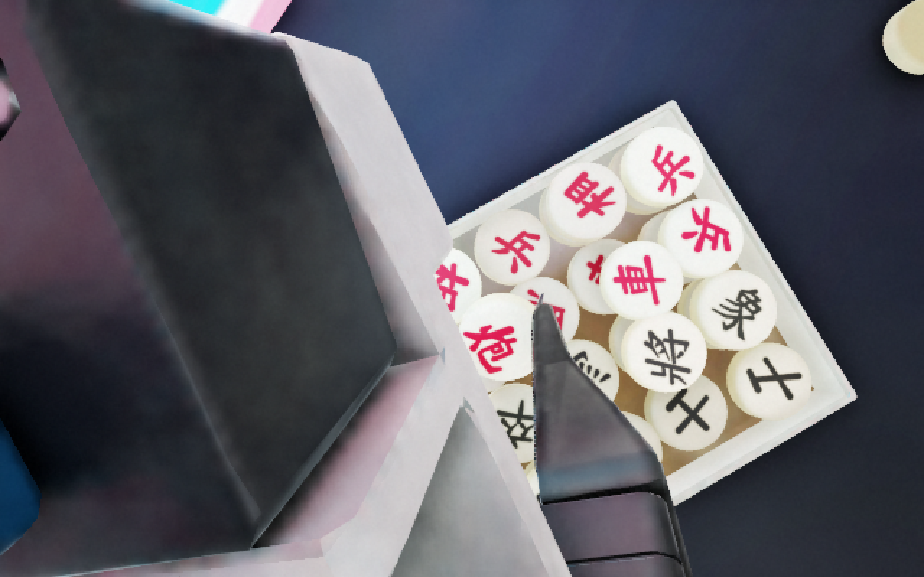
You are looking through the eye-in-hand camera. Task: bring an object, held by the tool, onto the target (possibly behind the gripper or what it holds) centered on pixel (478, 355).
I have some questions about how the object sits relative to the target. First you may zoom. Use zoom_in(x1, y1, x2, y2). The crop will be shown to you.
zoom_in(370, 210, 590, 430)
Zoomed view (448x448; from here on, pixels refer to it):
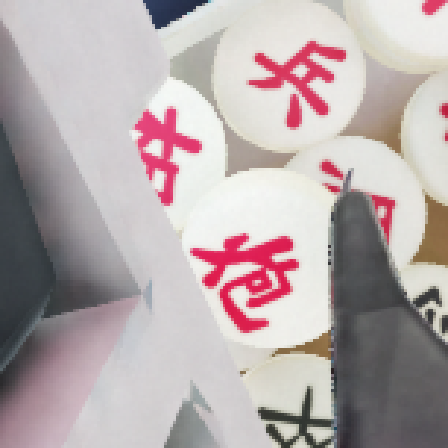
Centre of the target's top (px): (220, 295)

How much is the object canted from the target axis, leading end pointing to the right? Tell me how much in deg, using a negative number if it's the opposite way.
9

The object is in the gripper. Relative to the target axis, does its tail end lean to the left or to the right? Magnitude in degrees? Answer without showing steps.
9 degrees left
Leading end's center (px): (272, 245)
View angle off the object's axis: 25 degrees
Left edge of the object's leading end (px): (186, 239)
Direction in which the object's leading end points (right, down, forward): [0.17, -0.35, 0.92]
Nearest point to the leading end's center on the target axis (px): (223, 300)
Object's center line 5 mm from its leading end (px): (268, 260)
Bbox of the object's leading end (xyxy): [187, 165, 358, 322]

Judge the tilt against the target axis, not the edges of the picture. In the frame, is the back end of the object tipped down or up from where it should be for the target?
down
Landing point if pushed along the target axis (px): (264, 246)
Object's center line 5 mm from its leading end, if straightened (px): (274, 245)
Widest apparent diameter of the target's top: 155 px
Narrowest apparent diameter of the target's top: 152 px

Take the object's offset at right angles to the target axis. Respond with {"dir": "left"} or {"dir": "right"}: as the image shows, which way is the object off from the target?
{"dir": "right"}

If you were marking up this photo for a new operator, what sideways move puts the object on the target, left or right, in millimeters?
Left, 7.4 mm

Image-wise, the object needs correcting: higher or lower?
Lower

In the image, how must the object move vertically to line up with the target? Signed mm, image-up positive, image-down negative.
-8.3 mm
